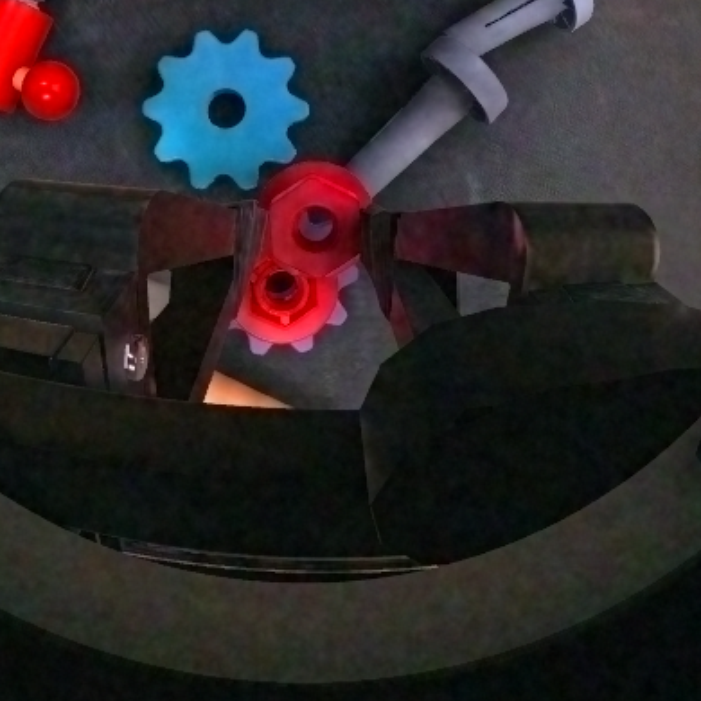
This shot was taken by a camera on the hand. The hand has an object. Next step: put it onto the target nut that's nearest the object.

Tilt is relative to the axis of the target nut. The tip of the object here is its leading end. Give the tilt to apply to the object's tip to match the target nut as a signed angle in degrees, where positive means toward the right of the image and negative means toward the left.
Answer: -6°
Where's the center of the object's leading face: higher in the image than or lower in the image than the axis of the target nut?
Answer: higher
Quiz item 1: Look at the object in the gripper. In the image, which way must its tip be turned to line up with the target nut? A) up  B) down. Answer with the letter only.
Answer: B
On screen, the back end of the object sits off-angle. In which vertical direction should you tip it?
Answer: Up
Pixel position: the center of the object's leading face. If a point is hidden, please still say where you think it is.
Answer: (314, 220)
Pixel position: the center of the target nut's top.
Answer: (282, 290)
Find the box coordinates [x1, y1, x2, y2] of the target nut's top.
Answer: [224, 234, 339, 345]
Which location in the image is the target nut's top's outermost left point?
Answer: (224, 291)
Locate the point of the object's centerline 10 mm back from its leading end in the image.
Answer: (315, 227)
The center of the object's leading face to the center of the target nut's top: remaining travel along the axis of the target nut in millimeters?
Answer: Hard to tell when looking along the axis: roughly 0 to 17 mm. A side view would settle it.
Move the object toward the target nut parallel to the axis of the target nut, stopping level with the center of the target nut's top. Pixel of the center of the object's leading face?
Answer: (313, 219)
